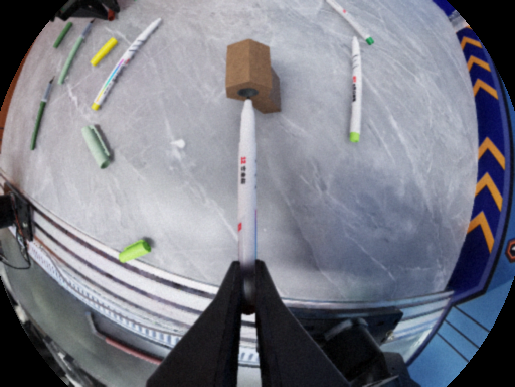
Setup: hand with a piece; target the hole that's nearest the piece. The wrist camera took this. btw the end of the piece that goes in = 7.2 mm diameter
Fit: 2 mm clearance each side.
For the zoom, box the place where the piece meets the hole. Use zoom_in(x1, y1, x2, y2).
zoom_in(170, 40, 280, 150)
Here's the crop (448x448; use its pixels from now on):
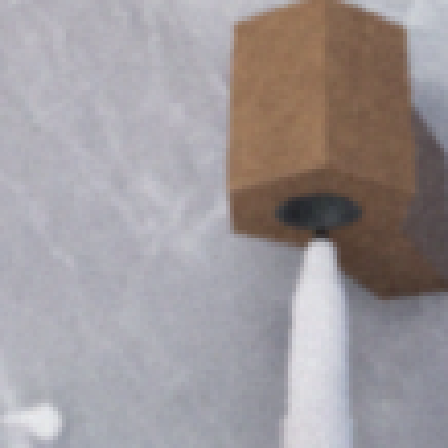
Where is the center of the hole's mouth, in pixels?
(318, 213)
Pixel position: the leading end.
(321, 228)
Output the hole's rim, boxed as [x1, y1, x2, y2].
[282, 197, 355, 227]
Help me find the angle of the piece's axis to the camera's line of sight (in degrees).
54.5°
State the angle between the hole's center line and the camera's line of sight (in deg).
64.5°
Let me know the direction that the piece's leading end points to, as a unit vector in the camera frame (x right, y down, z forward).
[0.00, -1.00, 0.10]
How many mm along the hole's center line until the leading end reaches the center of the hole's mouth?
1 mm
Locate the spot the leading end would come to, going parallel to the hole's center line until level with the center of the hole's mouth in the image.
(321, 220)
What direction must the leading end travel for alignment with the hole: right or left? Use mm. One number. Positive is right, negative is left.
0
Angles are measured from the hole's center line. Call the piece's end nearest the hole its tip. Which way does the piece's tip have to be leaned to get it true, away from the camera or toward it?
Toward
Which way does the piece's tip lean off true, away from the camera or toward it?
Away
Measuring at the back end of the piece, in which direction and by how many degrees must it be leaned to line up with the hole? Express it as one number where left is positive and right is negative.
-1.6°
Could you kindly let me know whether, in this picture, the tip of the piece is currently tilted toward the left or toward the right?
The tip is tilted toward the right.
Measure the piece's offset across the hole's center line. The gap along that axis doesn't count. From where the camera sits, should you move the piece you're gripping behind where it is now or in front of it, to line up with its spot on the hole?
In front
